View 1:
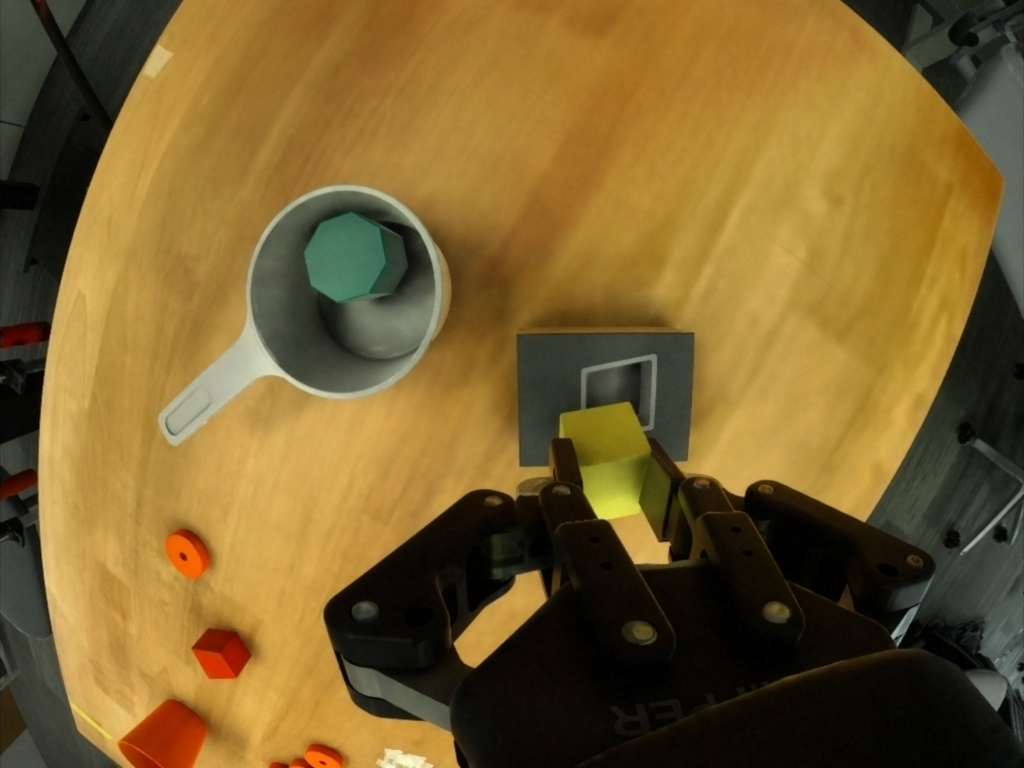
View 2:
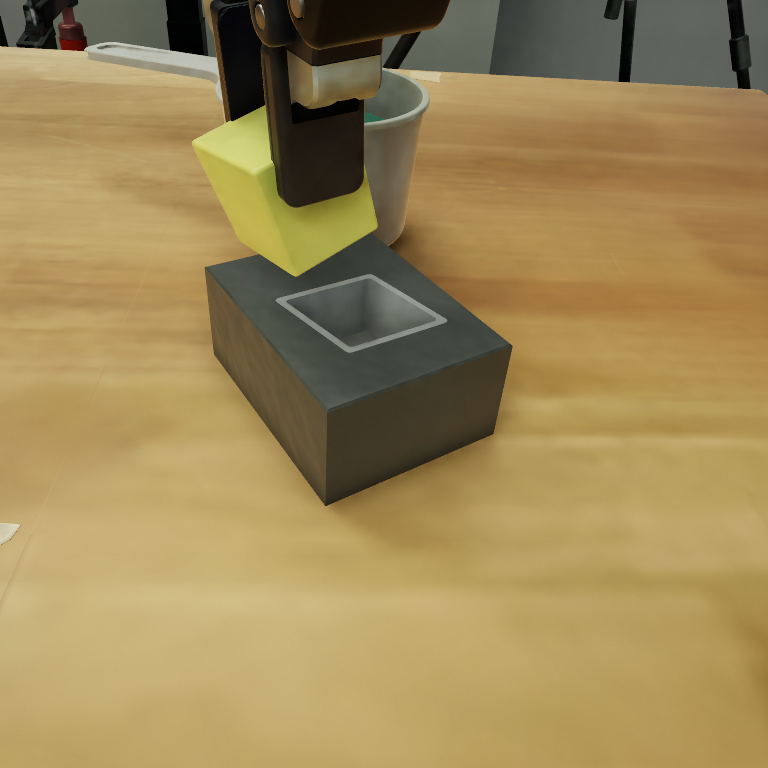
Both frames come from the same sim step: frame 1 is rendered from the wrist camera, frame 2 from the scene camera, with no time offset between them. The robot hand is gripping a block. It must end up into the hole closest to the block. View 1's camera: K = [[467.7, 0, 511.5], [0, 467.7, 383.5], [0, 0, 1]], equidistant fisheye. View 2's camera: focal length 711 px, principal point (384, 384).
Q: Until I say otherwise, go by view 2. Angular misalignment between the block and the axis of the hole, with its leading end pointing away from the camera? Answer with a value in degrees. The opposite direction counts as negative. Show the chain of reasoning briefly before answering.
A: Leading end at (308, 235)
10 mm back along its center line: (297, 207)
If it were straight, that would be at (308, 202)
The difference has a component of 3.0 px toward the camera
At about 1.59 px/mm, that's 3.0 / 1.59 = 1.9 mm
Its back end leans asin(1.9 / 10) = 11° that way, so its leading end points away from the camera
Answer: 11
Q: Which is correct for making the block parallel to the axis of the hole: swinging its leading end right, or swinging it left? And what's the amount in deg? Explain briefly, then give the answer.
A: Leading end at (308, 235)
10 mm back along its center line: (297, 207)
If it were straight, that would be at (308, 202)
The difference has a component of 10.2 px left
At about 3.66 px/mm, that's 10.2 / 3.66 = 2.8 mm
Its back end leans asin(2.8 / 10) = 16° that way, so its leading end points right
Answer: Left, 16°
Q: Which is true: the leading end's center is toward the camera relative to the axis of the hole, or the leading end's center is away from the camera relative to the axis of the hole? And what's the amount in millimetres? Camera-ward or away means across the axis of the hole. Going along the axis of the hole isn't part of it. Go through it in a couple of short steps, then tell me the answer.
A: View 2: leading end at (308, 235), hole at (360, 310)
View 1: leading end at (592, 435), hole at (618, 399)
Let g be the gap along the axis, d the offset away from view 2's camera, and s the offset to the right in view 2
s ≈ -15.8 mm
In view 2 it looks 20.3 mm out along the axis: 0.84 g + 0.55 d + 0.02 s = 20.3
In view 1 it looks 4.1 mm out along the axis: 0.29 g - 0.91 d - 0.31 s = 4.1
Solving: g = 19.8 mm, d = 7.2 mm
Answer: Away, 7.2 mm
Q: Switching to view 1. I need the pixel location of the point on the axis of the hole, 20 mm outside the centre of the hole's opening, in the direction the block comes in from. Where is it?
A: (628, 410)
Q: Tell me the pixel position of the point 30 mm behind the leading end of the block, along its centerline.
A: (604, 486)
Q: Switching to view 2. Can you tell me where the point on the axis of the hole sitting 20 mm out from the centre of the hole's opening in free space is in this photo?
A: (364, 249)
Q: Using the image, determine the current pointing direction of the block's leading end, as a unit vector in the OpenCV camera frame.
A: [0.21, 0.62, 0.76]
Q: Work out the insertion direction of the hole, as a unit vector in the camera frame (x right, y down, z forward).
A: [-0.06, 0.78, 0.63]
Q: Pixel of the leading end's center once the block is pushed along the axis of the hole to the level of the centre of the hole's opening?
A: (308, 295)
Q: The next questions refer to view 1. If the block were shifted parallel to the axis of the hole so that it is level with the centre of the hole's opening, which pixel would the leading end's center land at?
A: (586, 422)
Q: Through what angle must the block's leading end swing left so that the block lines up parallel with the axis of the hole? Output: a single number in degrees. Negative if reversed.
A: -2
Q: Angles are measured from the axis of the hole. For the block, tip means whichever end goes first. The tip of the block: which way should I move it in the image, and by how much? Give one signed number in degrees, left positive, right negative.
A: -2°
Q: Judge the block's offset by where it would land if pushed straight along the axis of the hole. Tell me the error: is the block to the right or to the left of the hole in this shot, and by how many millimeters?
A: To the left, 14.0 millimeters
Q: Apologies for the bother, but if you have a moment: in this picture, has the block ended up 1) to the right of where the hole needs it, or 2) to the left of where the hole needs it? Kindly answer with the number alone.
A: 2
